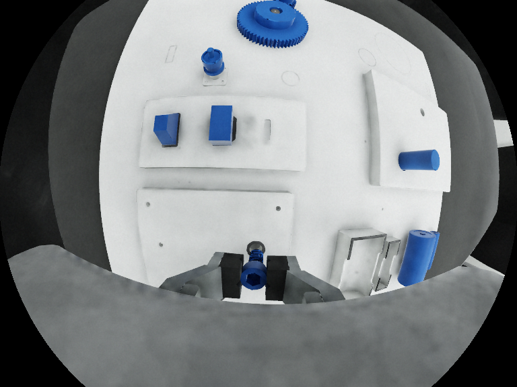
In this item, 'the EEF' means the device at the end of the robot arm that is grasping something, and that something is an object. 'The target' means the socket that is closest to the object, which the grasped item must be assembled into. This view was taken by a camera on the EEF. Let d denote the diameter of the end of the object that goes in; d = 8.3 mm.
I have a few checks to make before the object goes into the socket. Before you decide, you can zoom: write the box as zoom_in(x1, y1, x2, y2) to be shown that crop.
zoom_in(200, 190, 300, 290)
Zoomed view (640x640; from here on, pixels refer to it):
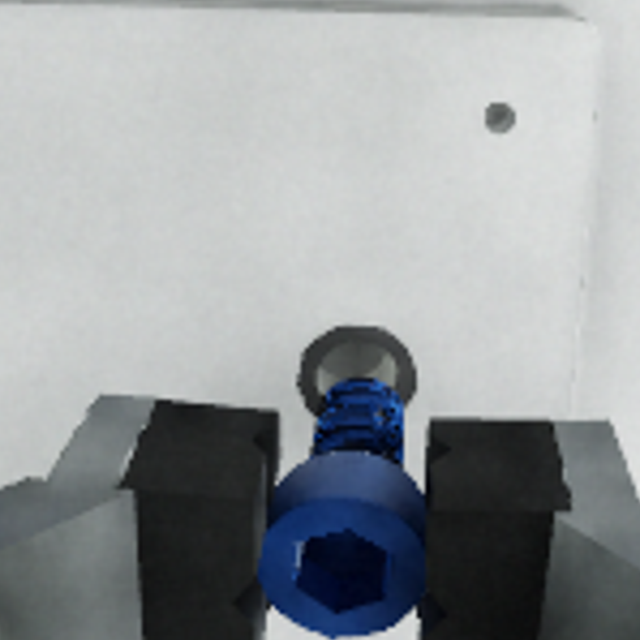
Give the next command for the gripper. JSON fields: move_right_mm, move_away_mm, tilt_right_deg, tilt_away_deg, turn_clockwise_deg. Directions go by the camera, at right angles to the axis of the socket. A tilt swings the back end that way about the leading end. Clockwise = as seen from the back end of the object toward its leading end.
{"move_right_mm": 0.3, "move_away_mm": 2.4, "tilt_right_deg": 8, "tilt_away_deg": 3, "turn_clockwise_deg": 0}
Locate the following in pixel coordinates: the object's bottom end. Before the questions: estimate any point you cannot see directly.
(361, 412)
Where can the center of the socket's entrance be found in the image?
(357, 378)
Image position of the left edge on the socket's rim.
(316, 386)
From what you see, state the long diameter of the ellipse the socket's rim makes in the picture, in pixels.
82
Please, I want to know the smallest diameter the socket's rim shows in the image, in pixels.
74
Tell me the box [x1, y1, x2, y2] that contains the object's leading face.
[318, 373, 403, 450]
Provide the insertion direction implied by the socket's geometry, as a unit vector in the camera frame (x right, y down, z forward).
[-0.10, -0.10, 0.99]
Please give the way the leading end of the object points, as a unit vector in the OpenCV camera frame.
[0.04, -0.08, 1.00]
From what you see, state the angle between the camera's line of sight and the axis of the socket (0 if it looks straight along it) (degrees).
24
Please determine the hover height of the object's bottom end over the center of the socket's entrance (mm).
14
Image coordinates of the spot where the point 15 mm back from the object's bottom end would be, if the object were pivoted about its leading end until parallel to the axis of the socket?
(376, 487)
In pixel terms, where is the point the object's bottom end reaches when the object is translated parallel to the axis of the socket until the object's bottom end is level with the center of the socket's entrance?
(350, 359)
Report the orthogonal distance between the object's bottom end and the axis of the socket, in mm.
2
